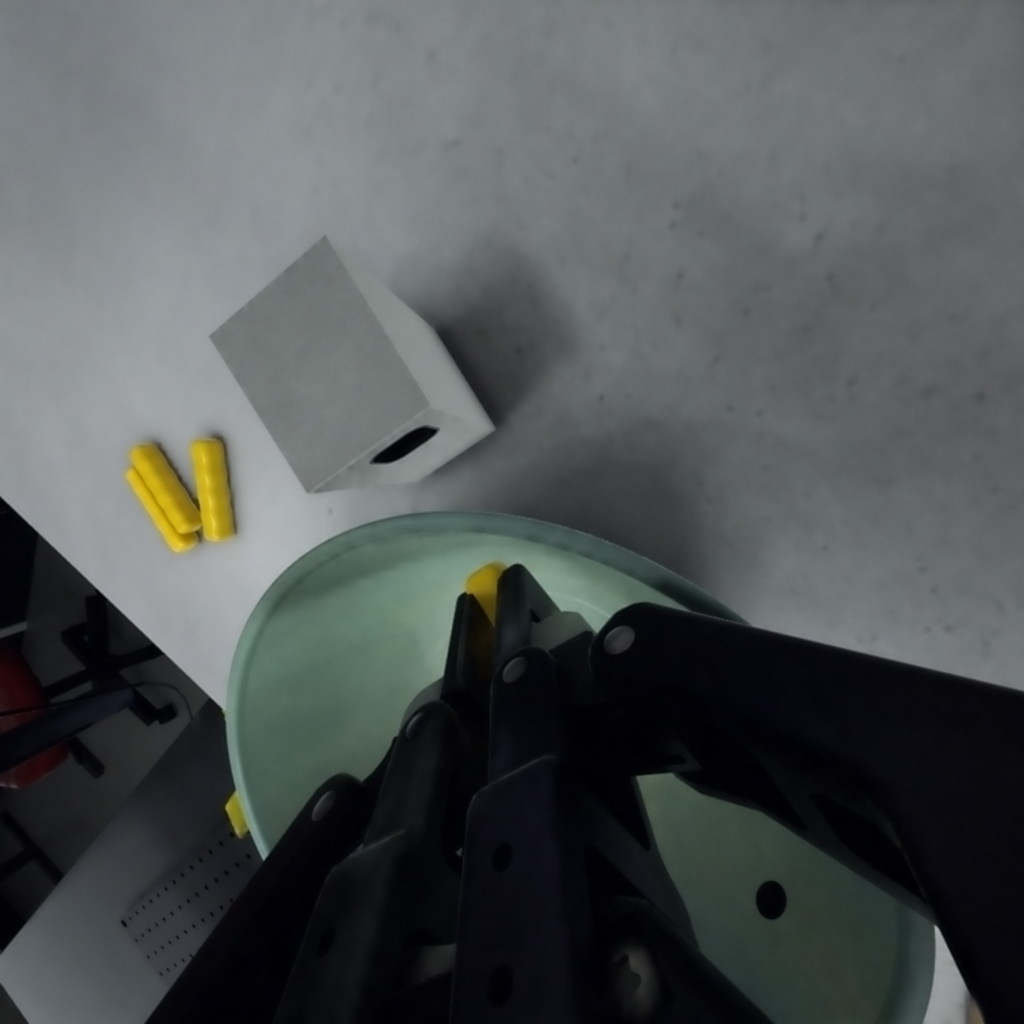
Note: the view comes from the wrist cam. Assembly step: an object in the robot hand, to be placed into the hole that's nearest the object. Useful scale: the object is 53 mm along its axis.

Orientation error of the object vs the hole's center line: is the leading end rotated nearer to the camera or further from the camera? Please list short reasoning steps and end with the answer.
Leading end at (480, 568)
10 mm back along its center line: (501, 600)
If it were straight, that would be at (500, 600)
The difference has a component of 0.8 px nearer to the camera
At about 0.62 px/mm, that's 0.8 / 0.62 = 1.3 mm
Its rear end leans asin(1.3 / 10) = 7° that way, so its leading end points further from the camera
Answer: Further
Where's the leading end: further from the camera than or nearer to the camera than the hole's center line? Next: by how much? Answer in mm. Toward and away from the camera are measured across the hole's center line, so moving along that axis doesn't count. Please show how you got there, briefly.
Leading end at (480, 568), hole at (406, 445)
Gap along the axis ≈ 39.1 mm
Pushed straight in, it lands at (403, 444)
Its miss has a component of 2.1 px nearer to the camera
Scale that way ≈ 0.93 px/mm
Offset = 2.1 / 0.93 = 2.3 mm
Answer: 2.3 mm nearer
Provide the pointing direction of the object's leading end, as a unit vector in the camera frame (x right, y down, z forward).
[-0.56, -0.82, 0.11]
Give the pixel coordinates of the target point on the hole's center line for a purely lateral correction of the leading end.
(481, 567)
